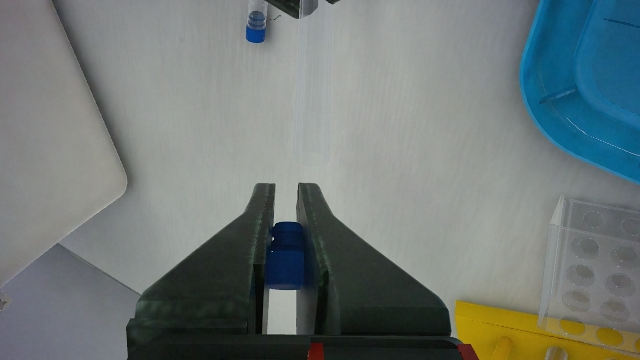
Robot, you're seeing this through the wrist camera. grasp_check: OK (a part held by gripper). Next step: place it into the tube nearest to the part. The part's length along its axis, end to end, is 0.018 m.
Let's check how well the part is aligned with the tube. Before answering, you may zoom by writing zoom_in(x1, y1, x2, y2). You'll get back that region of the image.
zoom_in(150, 100, 410, 360)
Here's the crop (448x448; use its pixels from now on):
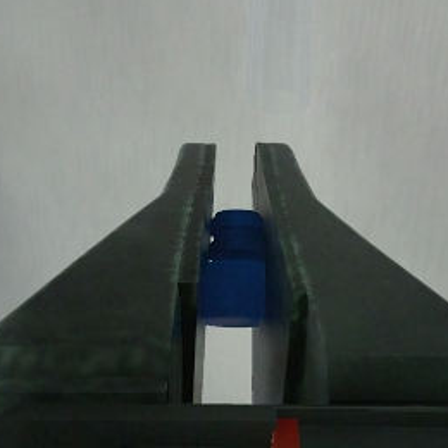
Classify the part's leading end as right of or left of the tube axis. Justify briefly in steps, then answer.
Leading end at (238, 215), tube at (277, 100)
Gap along the axis ≈ 22.6 mm
Pushed straight in, it lands at (244, 92)
Its miss has a component of 33.1 px left
Scale that way ≈ 5.63 px/mm
Offset = 33.1 / 5.63 = 5.9 mm
=> Left
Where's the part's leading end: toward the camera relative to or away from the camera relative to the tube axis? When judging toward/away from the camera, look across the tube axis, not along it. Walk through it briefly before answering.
Leading end at (238, 215), tube at (277, 100)
Gap along the axis ≈ 22.6 mm
Pushed straight in, it lands at (244, 92)
Its miss has a component of 7.0 px toward the camera
Scale that way ≈ 2.29 px/mm
Offset = 7.0 / 2.29 = 3.1 mm
=> Toward
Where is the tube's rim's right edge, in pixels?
(306, 101)
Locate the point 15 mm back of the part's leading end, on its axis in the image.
(236, 304)
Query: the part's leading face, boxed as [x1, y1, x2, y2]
[207, 207, 268, 222]
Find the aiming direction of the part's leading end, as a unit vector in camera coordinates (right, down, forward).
[0.00, -0.94, 0.34]
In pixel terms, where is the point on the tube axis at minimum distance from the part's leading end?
(272, 221)
